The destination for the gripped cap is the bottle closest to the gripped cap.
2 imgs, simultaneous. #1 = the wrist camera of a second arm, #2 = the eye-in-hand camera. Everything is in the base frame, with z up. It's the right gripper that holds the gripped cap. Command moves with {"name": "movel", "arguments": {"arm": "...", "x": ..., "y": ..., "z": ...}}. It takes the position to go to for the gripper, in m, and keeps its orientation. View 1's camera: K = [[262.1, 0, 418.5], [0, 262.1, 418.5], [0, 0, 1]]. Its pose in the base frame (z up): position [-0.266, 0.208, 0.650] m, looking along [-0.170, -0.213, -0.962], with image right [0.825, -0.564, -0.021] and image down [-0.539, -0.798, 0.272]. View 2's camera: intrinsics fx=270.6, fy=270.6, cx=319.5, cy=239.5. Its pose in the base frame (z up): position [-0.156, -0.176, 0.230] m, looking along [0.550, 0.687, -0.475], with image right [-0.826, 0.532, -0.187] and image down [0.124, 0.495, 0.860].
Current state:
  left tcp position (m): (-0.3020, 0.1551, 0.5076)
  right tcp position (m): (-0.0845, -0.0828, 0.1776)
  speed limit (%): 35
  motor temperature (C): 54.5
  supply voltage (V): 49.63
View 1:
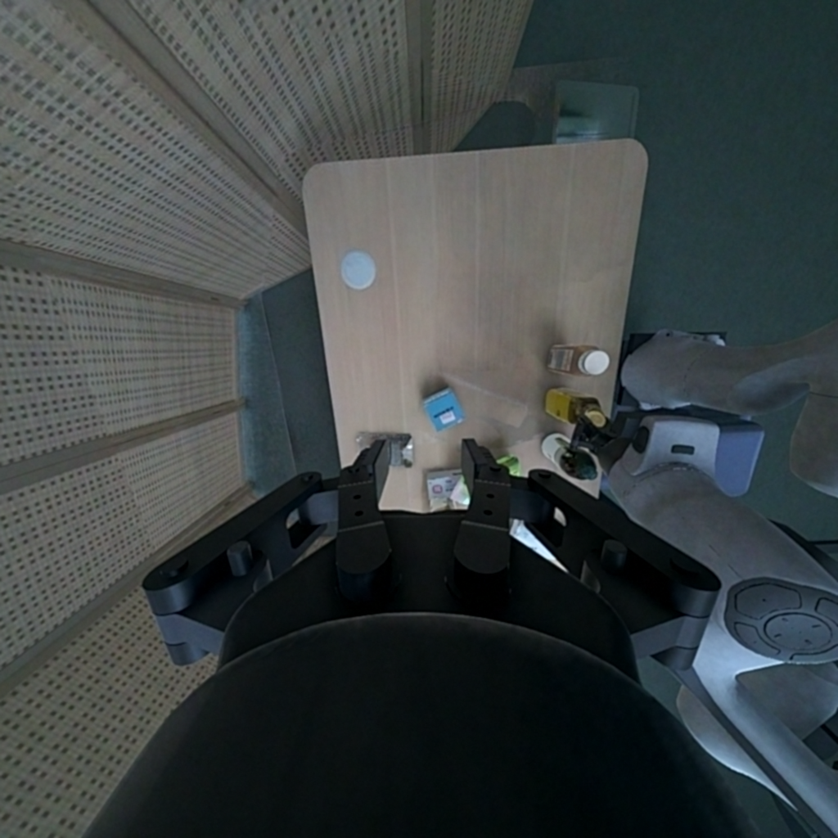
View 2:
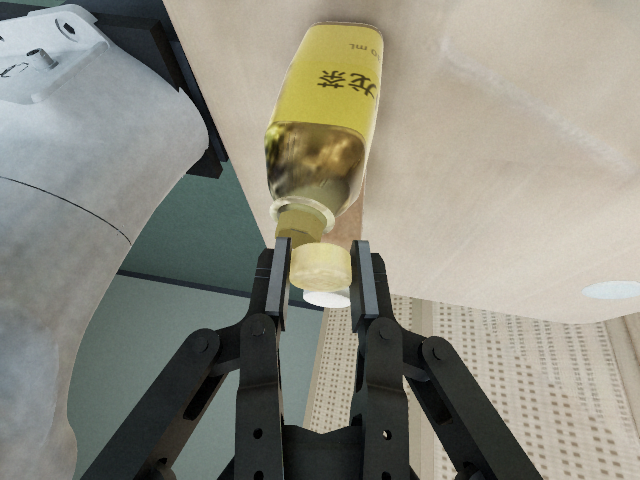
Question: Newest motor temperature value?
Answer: 54.5 C

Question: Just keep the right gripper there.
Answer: {"name": "movel", "arguments": {"arm": "right", "x": -0.0845, "y": -0.0828, "z": 0.1776}}
